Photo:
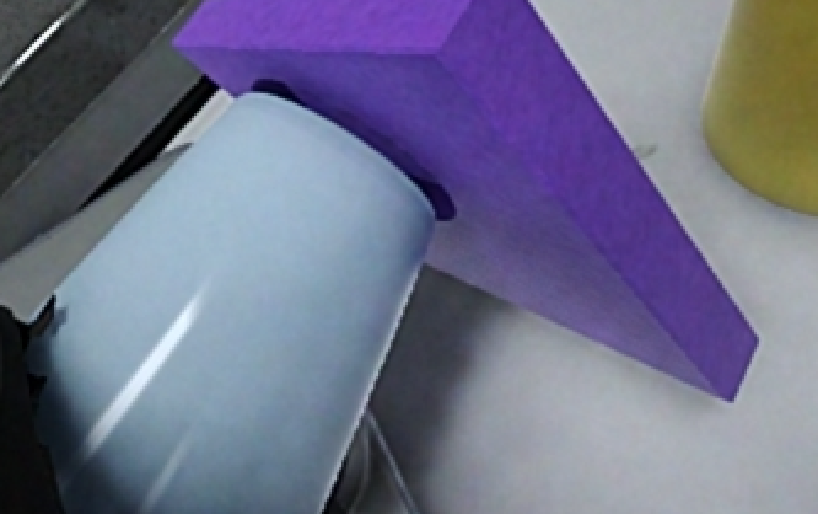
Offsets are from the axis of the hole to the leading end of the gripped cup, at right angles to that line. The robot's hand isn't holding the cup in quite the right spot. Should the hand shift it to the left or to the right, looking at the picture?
It should shift it to the right.
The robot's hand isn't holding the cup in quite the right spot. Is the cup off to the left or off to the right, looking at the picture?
It's off to the left.
